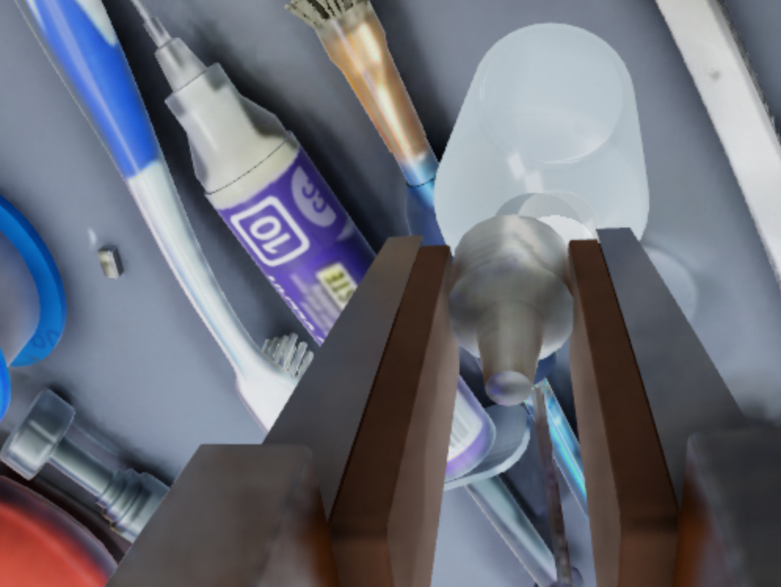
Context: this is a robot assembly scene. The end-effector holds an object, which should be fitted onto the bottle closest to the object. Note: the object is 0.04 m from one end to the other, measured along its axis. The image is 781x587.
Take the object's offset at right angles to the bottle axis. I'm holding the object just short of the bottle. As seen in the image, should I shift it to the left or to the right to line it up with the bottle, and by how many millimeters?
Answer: To the right, 4.6 mm
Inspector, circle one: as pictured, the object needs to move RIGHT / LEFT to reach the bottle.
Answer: Right
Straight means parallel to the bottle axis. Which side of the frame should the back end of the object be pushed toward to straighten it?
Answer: Left
